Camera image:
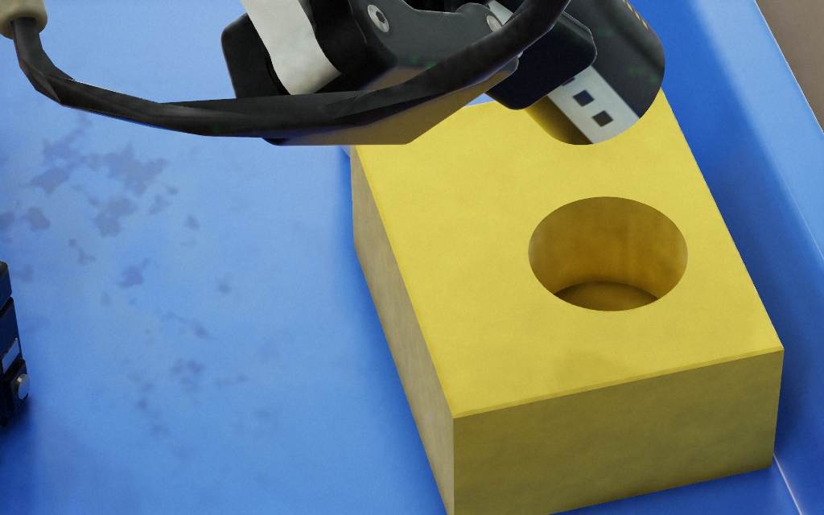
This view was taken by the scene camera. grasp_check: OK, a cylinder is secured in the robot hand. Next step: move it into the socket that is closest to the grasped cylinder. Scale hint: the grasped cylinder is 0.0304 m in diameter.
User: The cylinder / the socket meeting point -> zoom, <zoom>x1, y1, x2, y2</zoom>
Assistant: <zoom>314, 0, 824, 510</zoom>
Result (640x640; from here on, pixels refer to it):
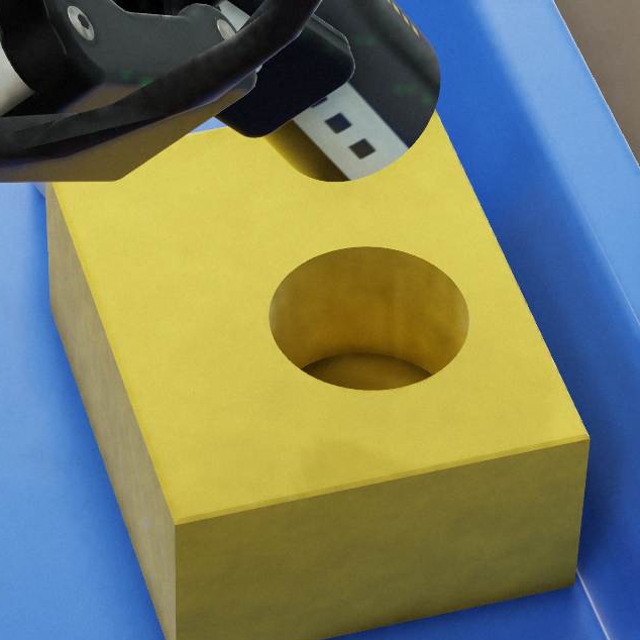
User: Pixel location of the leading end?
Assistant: x=358, y=101
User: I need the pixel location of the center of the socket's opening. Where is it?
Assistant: x=368, y=317
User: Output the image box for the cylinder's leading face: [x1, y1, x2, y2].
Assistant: [274, 19, 443, 184]
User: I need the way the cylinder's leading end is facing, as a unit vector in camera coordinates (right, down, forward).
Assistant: [0.47, 0.42, 0.78]
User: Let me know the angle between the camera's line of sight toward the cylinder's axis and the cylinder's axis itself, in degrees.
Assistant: 39 degrees
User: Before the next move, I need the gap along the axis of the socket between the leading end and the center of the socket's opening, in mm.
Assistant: 40.4 mm
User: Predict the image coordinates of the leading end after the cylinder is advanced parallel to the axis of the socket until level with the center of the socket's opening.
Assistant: x=351, y=275
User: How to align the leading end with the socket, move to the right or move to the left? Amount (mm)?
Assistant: Right, 3.3 mm
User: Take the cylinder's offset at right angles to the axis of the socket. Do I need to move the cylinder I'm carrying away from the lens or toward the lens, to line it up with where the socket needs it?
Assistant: I need to move it toward the lens.
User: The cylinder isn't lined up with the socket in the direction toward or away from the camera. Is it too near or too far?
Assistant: Too far
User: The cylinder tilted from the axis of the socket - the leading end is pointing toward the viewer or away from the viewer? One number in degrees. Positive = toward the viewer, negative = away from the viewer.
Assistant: -18
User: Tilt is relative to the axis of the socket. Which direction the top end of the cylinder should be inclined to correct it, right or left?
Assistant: It should be inclined to the right.
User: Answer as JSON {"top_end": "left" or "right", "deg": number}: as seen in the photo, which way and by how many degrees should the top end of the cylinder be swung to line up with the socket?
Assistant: {"top_end": "right", "deg": 26}
